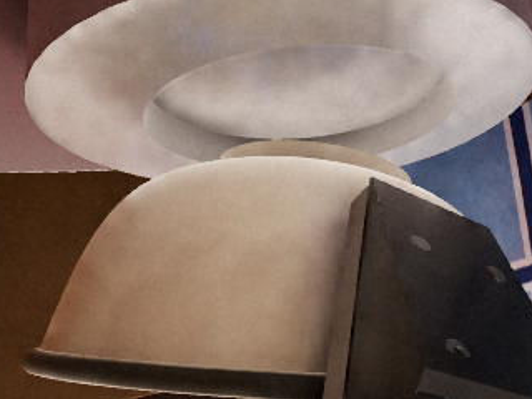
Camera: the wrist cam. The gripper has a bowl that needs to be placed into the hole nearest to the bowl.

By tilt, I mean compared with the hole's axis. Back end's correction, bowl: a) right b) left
a
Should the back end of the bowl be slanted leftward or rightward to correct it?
It should be slanted rightward.
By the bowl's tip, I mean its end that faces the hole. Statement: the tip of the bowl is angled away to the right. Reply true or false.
true
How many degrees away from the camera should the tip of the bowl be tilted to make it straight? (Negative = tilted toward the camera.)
-3°
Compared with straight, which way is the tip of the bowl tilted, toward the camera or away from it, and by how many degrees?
Away from the camera, 3°
